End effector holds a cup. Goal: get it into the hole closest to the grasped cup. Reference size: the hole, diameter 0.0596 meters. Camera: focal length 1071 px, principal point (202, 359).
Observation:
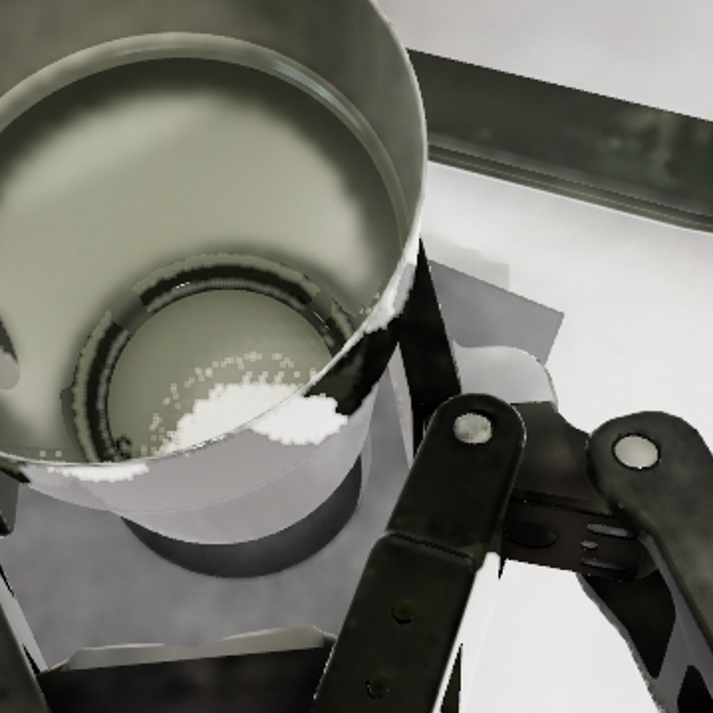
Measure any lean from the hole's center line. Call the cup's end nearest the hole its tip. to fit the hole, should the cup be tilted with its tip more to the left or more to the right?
left

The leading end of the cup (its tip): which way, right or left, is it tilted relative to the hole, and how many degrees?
Right, 7.3°

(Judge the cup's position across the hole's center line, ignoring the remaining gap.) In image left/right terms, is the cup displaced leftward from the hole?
Yes

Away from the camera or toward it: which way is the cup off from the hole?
toward

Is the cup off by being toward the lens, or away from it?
Toward the lens, 0.8 mm.

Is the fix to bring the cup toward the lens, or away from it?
Away from the lens, 0.8 mm.

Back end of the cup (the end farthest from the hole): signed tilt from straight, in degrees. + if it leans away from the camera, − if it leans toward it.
-4.2°
